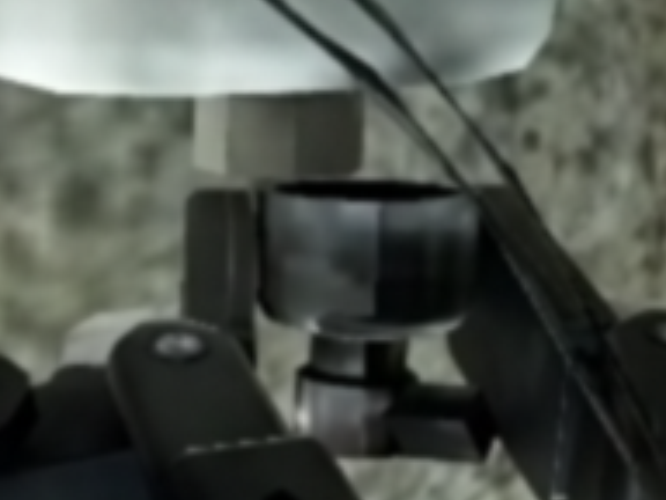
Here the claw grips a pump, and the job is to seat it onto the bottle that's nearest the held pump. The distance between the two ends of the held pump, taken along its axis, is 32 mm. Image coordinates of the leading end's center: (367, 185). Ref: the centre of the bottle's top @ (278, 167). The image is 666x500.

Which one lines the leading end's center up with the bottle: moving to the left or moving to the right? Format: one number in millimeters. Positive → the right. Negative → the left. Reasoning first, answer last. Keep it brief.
Leading end at (367, 185), bottle at (278, 167)
Gap along the axis ≈ 1.3 mm
Pushed straight on, it lands at (367, 173)
Its miss has a component of 88.9 px to the right
Scale that way ≈ 8.69 px/mm
Offset = 88.9 / 8.69 = 10.2 mm
Answer: -10.2

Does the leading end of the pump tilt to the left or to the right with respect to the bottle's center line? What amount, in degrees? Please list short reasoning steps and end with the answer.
Leading end at (367, 185)
30 mm back along its center line: (353, 439)
If it were straight, that would be at (357, 439)
The difference has a component of 4.1 px to the left
At about 8.59 px/mm, that's 4.1 / 8.59 = 0.5 mm
Its back end leans asin(0.5 / 30) = 1° that way, so its leading end points to the right
Answer: 1 deg right

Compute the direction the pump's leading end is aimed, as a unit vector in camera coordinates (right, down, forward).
[0.04, -0.99, -0.13]

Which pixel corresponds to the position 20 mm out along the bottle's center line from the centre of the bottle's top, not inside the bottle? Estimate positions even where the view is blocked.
(273, 334)

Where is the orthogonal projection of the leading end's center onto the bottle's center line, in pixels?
(278, 178)
